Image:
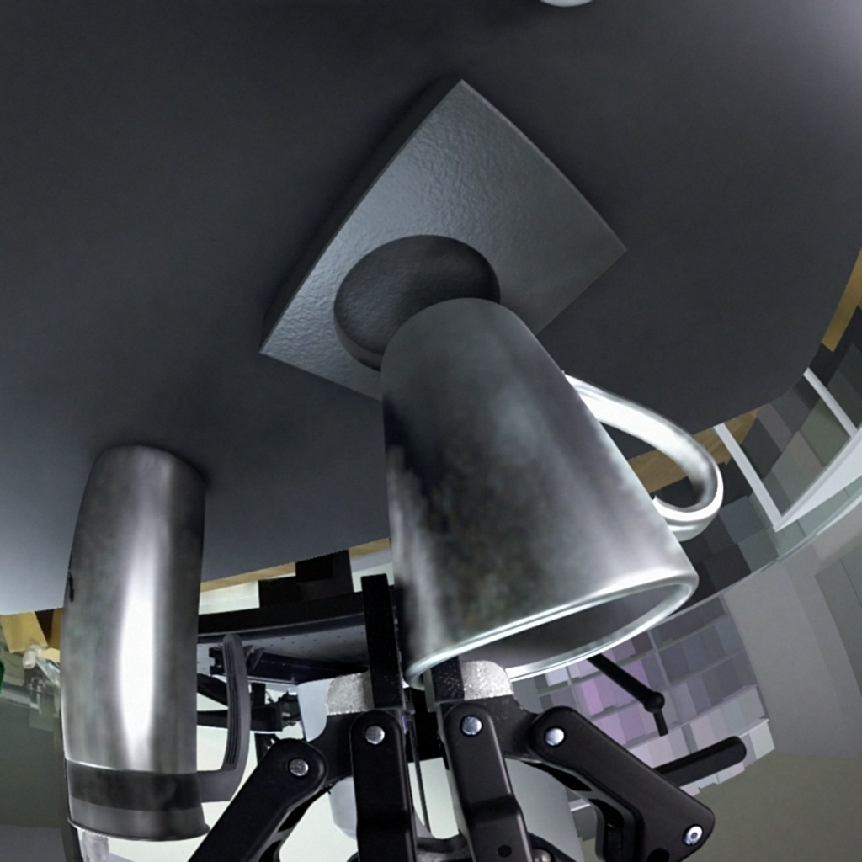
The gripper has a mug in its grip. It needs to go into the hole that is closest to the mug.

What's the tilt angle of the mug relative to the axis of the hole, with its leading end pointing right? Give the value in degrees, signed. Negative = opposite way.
0.3

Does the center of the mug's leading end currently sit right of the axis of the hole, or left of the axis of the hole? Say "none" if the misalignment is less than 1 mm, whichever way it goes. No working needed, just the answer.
Right

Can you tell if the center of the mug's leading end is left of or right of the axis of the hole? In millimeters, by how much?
Right, 8 mm

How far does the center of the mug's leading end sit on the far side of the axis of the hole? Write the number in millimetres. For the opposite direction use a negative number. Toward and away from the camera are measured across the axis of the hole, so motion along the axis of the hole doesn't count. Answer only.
28

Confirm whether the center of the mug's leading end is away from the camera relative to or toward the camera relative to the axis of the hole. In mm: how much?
Away, 28 mm

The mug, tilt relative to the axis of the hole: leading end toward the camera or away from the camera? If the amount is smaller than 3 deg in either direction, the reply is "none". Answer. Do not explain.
Away

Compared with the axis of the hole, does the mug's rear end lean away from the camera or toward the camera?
Toward

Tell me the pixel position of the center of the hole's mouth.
(419, 312)

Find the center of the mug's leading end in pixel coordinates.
(457, 363)

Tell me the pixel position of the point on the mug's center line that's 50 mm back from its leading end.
(488, 447)

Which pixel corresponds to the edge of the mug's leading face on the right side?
(528, 339)

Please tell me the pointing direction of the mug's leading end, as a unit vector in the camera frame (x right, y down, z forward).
[-0.18, -0.72, 0.67]

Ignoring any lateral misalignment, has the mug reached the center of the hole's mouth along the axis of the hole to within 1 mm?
No

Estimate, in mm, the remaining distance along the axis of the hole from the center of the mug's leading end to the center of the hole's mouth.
8 mm

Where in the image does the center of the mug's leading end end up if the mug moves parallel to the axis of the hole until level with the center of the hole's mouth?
(453, 351)
